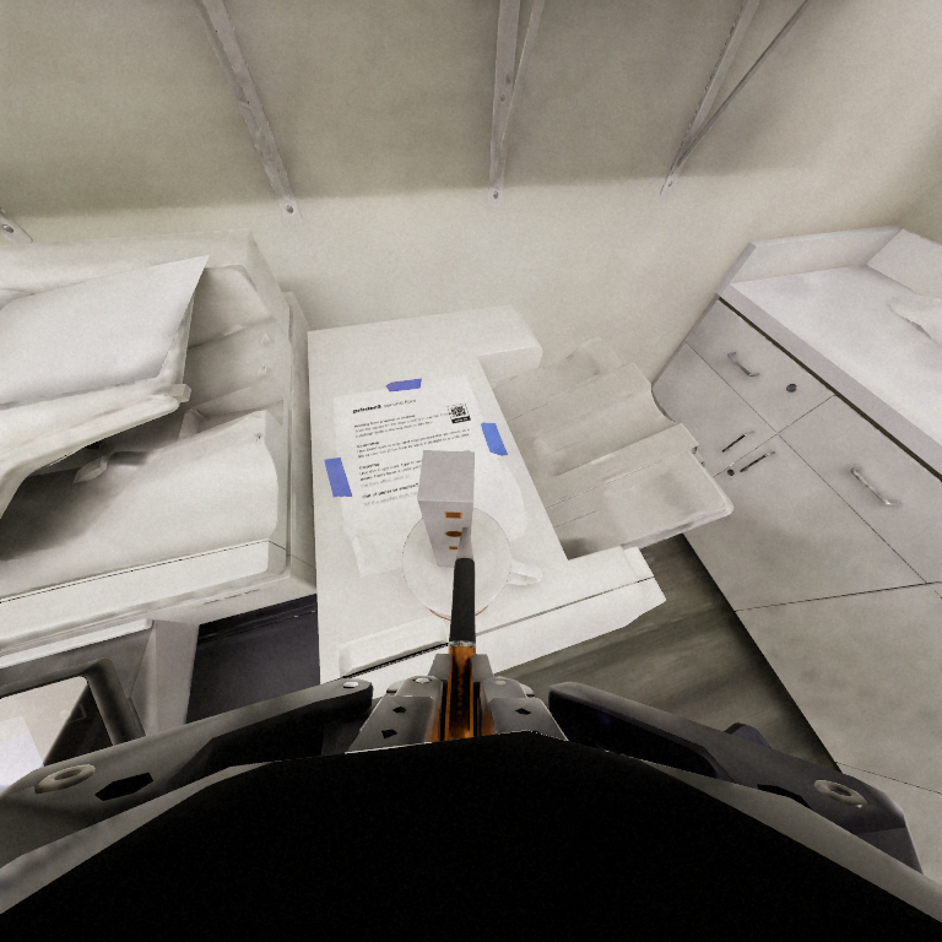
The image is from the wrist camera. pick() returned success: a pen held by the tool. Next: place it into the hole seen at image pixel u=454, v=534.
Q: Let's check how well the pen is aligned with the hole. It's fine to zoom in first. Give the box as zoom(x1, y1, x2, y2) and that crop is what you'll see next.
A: zoom(390, 510, 520, 640)
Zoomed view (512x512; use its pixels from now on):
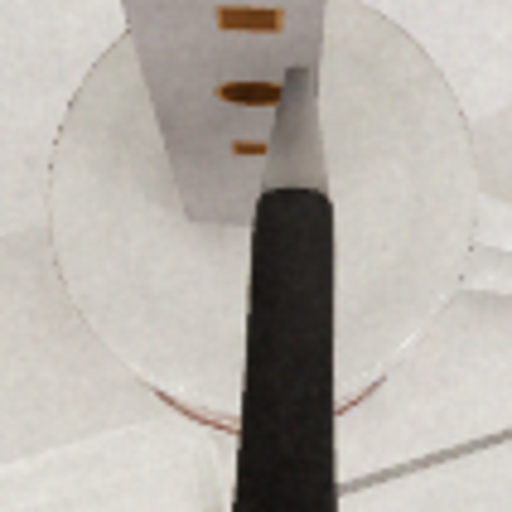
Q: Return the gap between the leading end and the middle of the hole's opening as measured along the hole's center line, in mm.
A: 0 mm
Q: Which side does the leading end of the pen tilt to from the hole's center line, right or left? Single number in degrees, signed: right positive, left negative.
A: 0
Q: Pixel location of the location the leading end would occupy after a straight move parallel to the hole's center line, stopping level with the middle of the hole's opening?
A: (298, 69)
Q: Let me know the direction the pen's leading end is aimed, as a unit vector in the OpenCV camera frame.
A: [0.02, -0.80, 0.60]
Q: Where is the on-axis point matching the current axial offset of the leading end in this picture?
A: (254, 95)
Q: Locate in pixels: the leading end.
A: (298, 71)
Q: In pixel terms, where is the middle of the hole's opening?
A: (254, 93)
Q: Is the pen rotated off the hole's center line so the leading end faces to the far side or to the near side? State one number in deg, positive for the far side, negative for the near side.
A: 7
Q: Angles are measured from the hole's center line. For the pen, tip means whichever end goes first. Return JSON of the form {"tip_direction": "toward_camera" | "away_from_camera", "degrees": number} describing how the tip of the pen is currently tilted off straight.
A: {"tip_direction": "away_from_camera", "degrees": 7}
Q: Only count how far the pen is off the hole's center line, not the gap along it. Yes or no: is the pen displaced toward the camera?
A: Yes
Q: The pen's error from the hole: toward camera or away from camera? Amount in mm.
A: Toward camera, 11 mm.
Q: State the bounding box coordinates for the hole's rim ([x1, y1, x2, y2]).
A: [220, 82, 287, 104]
